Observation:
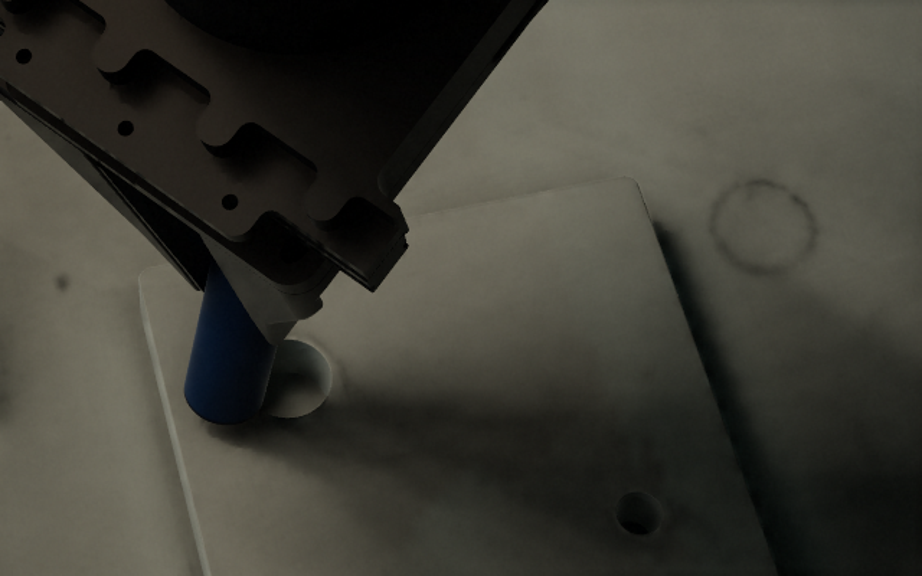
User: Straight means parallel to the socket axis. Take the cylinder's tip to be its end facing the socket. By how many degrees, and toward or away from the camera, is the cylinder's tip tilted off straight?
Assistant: 8 degrees, toward the camera.

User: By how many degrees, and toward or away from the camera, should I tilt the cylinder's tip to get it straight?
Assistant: 8 degrees, away from the camera.

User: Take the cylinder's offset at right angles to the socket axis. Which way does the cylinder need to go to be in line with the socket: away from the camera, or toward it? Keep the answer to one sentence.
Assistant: It needs to go away from the camera.

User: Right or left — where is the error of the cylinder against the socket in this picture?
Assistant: Left

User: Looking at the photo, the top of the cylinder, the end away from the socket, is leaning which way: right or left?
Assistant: right

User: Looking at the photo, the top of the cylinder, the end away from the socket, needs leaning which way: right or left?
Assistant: left

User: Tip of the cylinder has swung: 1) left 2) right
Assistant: 1
